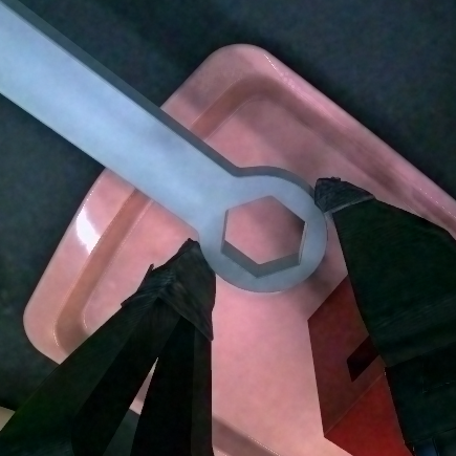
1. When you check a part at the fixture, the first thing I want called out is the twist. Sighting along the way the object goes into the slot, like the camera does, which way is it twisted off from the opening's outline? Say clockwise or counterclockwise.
clockwise
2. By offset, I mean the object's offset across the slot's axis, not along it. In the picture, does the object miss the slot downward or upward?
It misses upward in the picture.
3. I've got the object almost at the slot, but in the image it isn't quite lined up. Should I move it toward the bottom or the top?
bottom
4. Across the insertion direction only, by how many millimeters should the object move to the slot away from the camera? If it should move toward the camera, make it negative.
-4.3 mm
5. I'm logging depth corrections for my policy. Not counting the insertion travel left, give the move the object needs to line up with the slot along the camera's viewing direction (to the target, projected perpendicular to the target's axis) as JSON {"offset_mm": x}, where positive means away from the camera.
{"offset_mm": -4.3}
